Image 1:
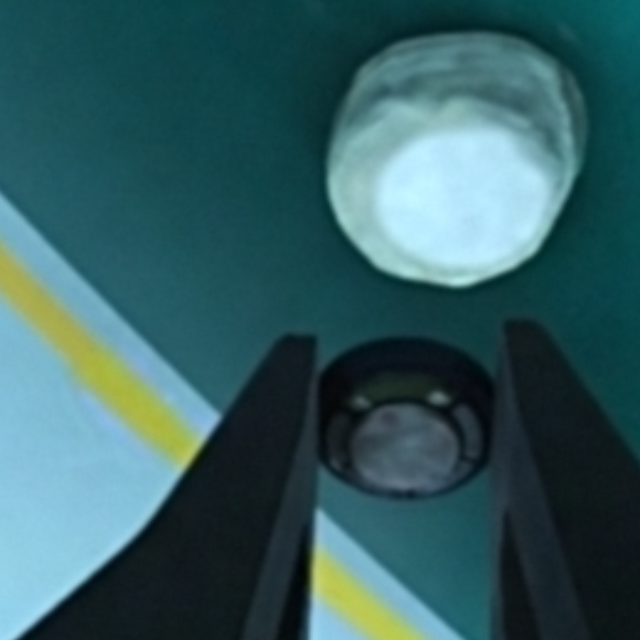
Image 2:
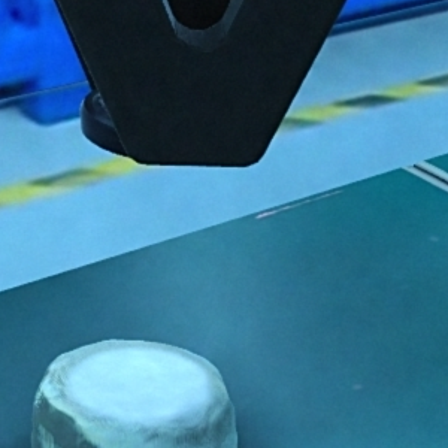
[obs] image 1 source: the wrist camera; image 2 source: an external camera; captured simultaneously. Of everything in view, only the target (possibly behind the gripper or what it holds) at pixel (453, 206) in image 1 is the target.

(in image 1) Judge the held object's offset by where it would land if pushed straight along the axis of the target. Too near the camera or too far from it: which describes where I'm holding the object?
Too near the camera.
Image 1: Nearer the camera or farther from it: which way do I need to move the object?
Farther from it.
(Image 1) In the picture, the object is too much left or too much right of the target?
Too much left
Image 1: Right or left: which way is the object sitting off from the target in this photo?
left
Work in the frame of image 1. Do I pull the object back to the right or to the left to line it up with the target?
right
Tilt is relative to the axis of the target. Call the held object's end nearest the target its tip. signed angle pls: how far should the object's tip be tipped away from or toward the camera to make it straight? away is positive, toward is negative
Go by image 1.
-3°
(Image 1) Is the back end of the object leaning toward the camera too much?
Yes
